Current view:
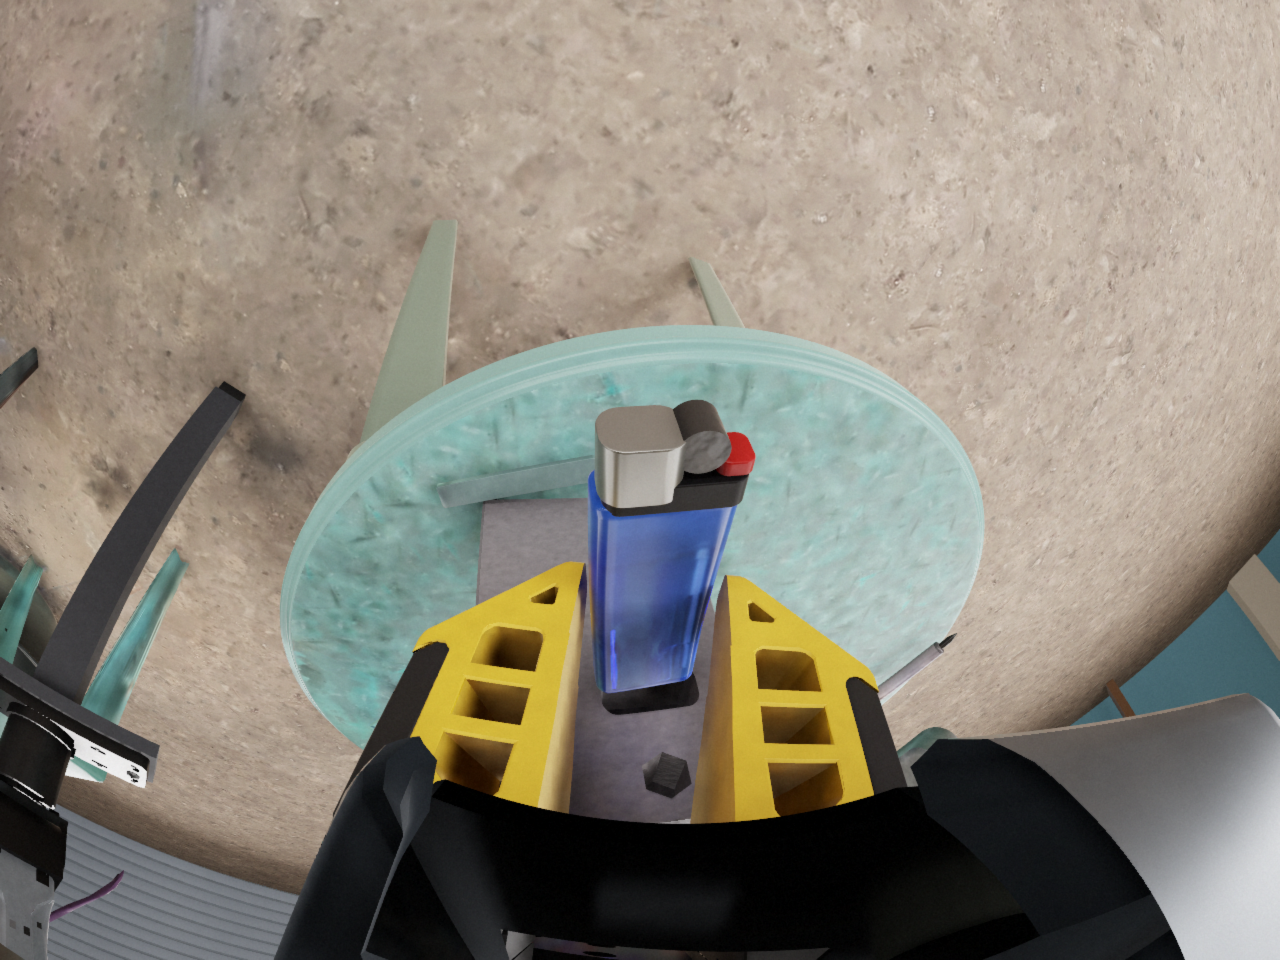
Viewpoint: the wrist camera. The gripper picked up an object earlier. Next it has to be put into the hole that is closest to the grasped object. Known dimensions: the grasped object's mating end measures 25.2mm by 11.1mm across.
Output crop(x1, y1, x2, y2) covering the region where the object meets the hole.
crop(380, 230, 940, 790)
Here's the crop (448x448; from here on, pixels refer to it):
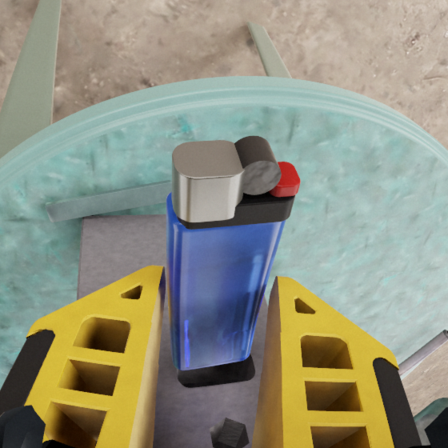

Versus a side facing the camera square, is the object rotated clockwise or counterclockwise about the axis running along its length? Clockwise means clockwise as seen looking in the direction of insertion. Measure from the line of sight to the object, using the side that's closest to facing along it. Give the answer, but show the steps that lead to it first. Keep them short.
Across its leading end, its midline runs from [171, 356] to [248, 346]
Square to the camera, that would run from [171, 346] to [248, 357]
So it's rolled about 18° counterclockwise
Answer: Counterclockwise

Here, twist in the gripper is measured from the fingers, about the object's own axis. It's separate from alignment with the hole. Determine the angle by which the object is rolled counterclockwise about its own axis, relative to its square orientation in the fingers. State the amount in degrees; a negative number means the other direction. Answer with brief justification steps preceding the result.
Across its leading end, its midline runs from [171, 356] to [248, 346]
Square in the fingers, that would run from [171, 347] to [249, 355]
So it's rolled about 14° counterclockwise
Answer: 14

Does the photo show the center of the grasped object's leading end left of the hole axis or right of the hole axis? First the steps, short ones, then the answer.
Leading end at [210, 352], hole at [215, 368]
Gap along the axis ≈ 15.1 mm
Pushed straight in, it lands at [205, 375]
Its miss has a component of 8.5 px left
Scale that way ≈ 2.9 px/mm
Offset = 8.5 / 2.9 = 2.9 mm
Answer: Left

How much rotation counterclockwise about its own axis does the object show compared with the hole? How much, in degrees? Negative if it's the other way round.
1

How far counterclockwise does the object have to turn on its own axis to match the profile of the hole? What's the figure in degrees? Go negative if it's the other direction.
-1

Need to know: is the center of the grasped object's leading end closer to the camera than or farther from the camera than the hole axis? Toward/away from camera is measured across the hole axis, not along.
Closer

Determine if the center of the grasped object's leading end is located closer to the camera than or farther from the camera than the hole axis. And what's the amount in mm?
Closer, 3.5 mm

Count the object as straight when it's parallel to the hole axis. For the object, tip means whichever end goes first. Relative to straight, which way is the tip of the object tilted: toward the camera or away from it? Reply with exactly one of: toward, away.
away

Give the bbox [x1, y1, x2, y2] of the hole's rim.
[175, 350, 255, 387]

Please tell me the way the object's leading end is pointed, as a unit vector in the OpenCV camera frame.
[-0.06, 0.71, 0.70]

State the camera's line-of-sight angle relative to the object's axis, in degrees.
26°

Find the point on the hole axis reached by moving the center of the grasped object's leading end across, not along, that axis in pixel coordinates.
[221, 345]

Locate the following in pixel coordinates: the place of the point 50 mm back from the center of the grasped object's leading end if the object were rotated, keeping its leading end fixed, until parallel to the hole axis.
[231, 236]
